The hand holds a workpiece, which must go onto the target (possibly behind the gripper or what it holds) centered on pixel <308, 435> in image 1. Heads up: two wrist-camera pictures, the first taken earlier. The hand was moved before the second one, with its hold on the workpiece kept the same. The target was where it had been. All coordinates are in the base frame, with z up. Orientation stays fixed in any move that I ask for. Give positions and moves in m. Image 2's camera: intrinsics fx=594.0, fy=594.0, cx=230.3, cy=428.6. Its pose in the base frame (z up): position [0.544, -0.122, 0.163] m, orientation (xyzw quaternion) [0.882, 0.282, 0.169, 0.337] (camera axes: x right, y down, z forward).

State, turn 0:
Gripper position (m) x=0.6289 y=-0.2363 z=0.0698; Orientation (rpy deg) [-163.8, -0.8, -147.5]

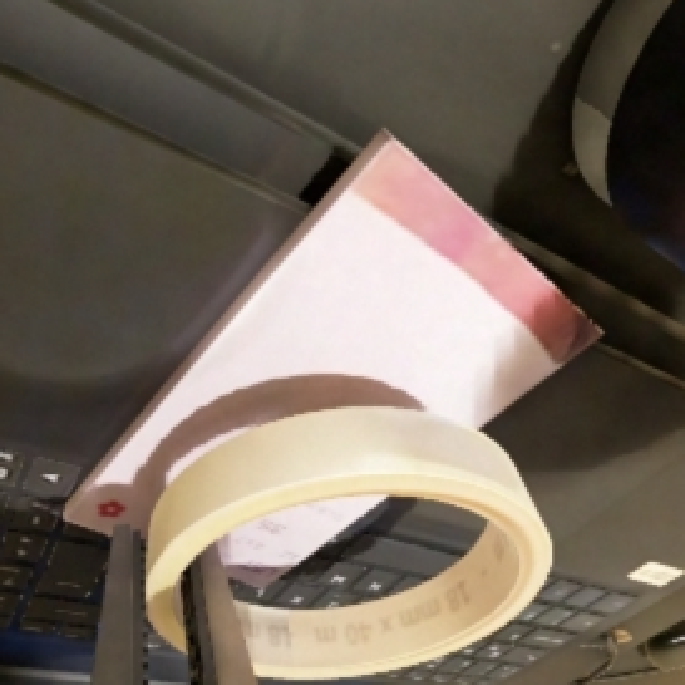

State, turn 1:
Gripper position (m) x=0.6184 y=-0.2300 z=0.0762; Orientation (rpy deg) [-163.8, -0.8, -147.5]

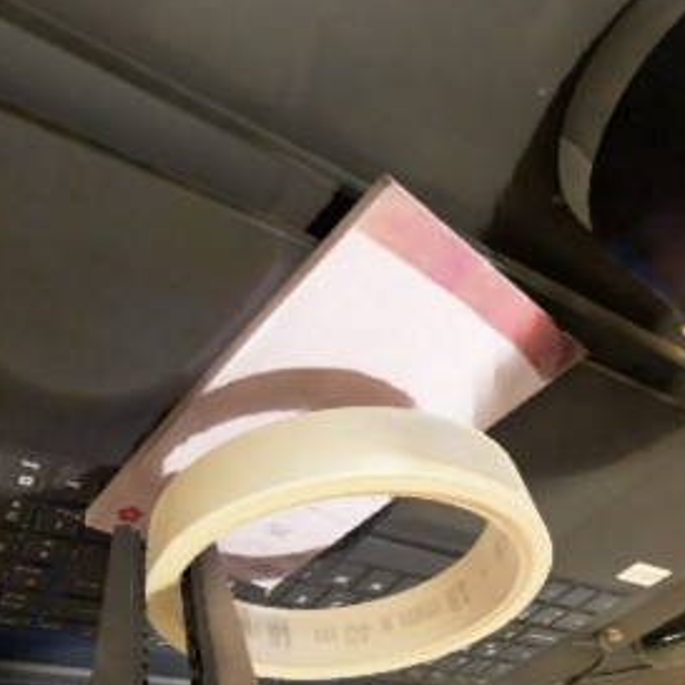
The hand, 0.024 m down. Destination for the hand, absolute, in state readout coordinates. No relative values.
x=0.6184 y=-0.2300 z=0.0522
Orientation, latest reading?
[-163.8, -0.8, -147.5]
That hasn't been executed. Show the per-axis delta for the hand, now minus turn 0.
x=-0.0105 y=0.0063 z=0.0064
